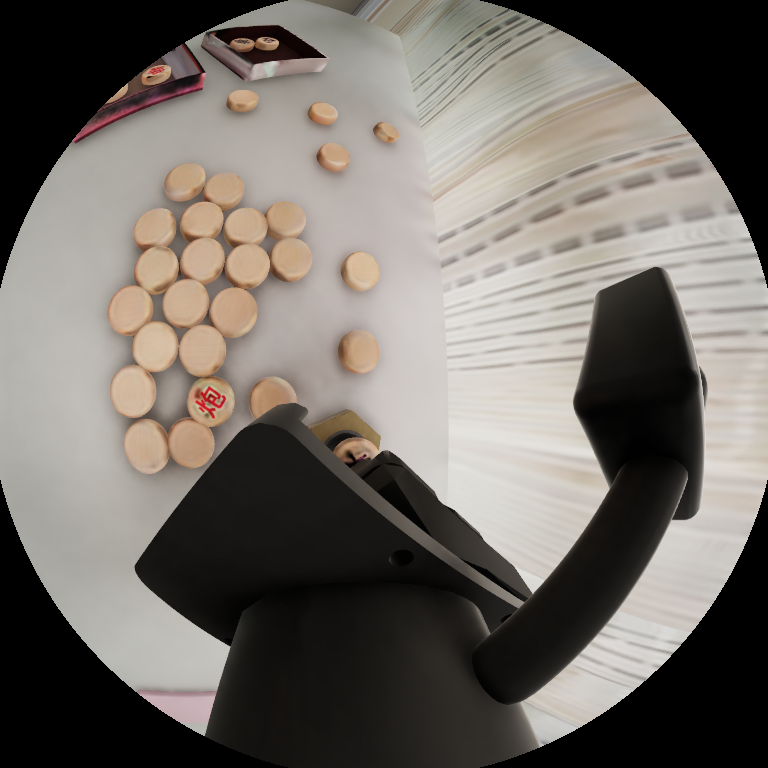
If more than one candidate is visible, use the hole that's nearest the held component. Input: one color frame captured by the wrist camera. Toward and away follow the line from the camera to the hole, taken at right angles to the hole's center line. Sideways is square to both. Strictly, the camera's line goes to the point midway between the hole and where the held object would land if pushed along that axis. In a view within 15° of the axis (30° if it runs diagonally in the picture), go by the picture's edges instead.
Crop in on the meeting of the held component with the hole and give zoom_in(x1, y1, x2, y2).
zoom_in(310, 390, 410, 490)
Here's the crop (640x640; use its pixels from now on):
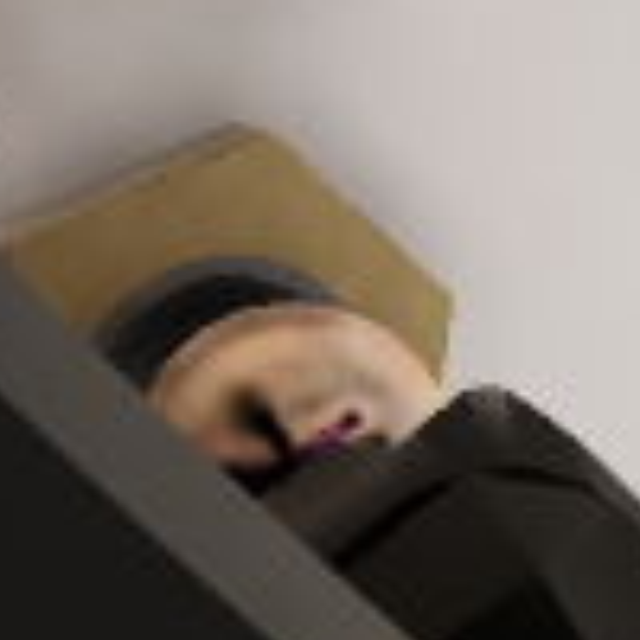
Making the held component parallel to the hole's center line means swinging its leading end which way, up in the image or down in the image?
down
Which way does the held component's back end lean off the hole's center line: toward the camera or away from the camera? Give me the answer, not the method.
toward
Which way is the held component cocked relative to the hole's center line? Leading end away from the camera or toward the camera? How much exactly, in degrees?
away, 16°
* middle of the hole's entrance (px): (226, 418)
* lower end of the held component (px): (284, 443)
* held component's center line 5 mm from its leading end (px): (295, 456)
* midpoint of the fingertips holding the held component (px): (319, 516)
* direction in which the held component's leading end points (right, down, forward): [-0.29, 0.03, 0.96]
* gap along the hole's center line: 0.0114 m
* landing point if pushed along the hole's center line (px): (228, 416)
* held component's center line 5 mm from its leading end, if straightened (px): (311, 455)
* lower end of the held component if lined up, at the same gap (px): (282, 445)
